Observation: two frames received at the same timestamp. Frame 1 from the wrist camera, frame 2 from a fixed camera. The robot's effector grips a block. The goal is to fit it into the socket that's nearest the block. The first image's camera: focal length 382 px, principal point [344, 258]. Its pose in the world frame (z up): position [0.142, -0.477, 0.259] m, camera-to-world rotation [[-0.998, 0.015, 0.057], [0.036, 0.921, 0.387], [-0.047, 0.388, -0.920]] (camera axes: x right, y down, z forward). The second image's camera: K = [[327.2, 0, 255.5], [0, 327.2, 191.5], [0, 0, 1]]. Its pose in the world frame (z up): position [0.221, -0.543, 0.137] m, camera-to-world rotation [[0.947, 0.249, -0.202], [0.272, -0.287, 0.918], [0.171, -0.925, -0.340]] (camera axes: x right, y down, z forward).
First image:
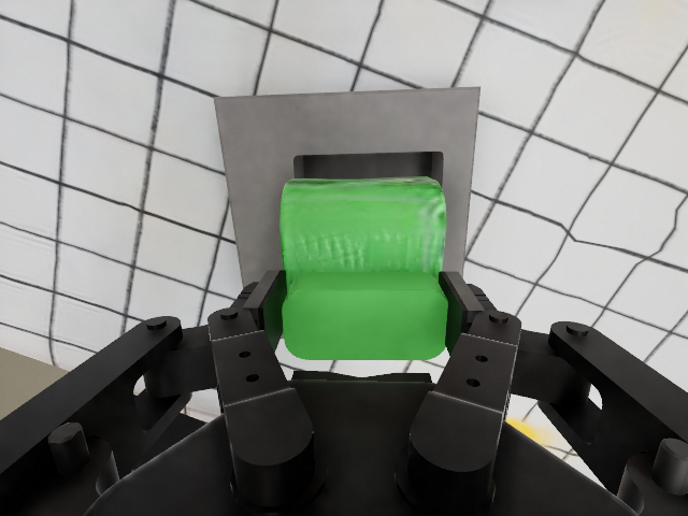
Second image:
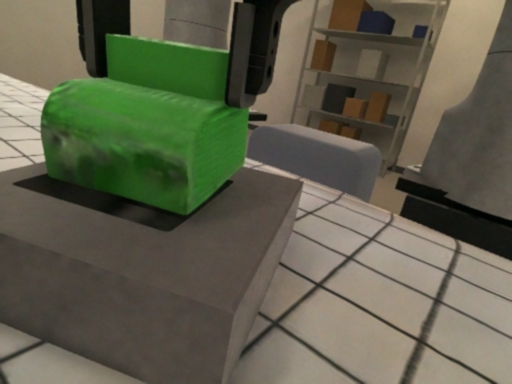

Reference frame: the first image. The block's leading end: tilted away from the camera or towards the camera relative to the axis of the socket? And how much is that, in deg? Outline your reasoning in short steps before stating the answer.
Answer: Leading end at [359, 244]
50 mm back along its center line: [360, 281]
If it were straight, that would be at [358, 293]
The difference has a component of 11.4 px towards the camera
At about 2.48 px/mm, that's 11.4 / 2.48 = 4.6 mm
Its tail end leans asin(4.6 / 50) = 5° that way, so its leading end points away from the camera
Final answer: 5° away

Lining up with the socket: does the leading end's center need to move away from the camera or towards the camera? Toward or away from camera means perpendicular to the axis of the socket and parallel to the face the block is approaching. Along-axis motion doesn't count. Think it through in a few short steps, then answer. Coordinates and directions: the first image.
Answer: The first image: leading end at [359, 244], socket at [368, 225]
The second image: leading end at [159, 170], socket at [140, 182]
Let g be the gap along the axis, d the offset away from the first image's camera, and s the offset to the right in the first image
s ≈ -4.1 mm
In the first image it looks 9.0 mm out along the axis: 0.31 g + 0.95 d + 0.03 s = 9.0
In the second image it looks 5.9 mm out along the axis: 0.94 g + 0.29 d + 0.2 s = 5.9
Solving: g = 4.7 mm, d = 8.1 mm
Final answer: towards

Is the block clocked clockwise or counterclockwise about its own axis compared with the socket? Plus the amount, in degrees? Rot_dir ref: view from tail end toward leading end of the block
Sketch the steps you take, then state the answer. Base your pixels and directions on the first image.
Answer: Across its leading end, its midline runs from [293, 244] to [426, 243]
Matched to the socket, that would run from [293, 245] to [426, 242]
So it's rolled about 1° clockwise
Final answer: 1° clockwise

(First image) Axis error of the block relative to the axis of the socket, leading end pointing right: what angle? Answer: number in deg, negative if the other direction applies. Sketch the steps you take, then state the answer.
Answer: Leading end at [359, 244]
50 mm back along its center line: [360, 281]
If it were straight, that would be at [358, 293]
The difference has a component of 1.9 px right
At about 2.78 px/mm, that's 1.9 / 2.78 = 0.7 mm
Its tail end leans asin(0.7 / 50) = 1° that way, so its leading end points left
Final answer: -1

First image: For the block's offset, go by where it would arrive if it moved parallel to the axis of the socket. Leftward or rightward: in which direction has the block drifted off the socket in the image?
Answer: Leftward

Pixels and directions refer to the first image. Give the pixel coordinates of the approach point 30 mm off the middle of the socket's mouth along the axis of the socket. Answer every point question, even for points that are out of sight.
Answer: [369, 247]

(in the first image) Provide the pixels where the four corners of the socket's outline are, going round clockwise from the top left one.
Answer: [291, 155], [444, 150], [435, 286], [303, 287]

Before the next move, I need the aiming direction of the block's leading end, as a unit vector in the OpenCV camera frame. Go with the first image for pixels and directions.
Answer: [0.03, -0.30, 0.95]

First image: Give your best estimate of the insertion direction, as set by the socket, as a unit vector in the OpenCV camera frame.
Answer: [0.05, -0.39, 0.92]

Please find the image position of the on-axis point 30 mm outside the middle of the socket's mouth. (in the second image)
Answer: [144, 116]

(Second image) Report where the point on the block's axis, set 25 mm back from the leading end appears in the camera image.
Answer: [159, 118]

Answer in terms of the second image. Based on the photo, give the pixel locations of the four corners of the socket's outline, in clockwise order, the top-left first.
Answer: [8, 183], [123, 152], [235, 181], [170, 233]

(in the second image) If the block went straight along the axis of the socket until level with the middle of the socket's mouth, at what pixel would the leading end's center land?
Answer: [158, 180]

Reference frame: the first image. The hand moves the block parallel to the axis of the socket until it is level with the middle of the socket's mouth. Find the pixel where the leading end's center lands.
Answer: [359, 240]
